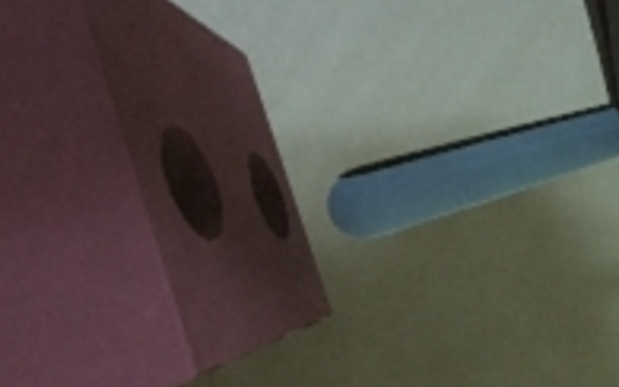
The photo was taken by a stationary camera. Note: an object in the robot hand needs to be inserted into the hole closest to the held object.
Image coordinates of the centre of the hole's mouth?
(269, 195)

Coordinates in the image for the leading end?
(328, 213)

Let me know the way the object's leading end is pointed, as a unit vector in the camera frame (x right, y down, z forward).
[-0.96, 0.26, -0.10]

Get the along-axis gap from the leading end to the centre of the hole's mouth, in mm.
7.6 mm

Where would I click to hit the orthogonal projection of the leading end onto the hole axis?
(310, 180)

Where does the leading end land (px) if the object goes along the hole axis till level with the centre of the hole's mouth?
(289, 228)

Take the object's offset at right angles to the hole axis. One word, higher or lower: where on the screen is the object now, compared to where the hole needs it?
lower

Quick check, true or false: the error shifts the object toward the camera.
False

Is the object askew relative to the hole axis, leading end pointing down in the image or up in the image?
Up

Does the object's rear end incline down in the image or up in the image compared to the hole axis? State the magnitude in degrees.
Down, 5°

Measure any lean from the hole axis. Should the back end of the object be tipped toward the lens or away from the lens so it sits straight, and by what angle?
Toward the lens, 6°
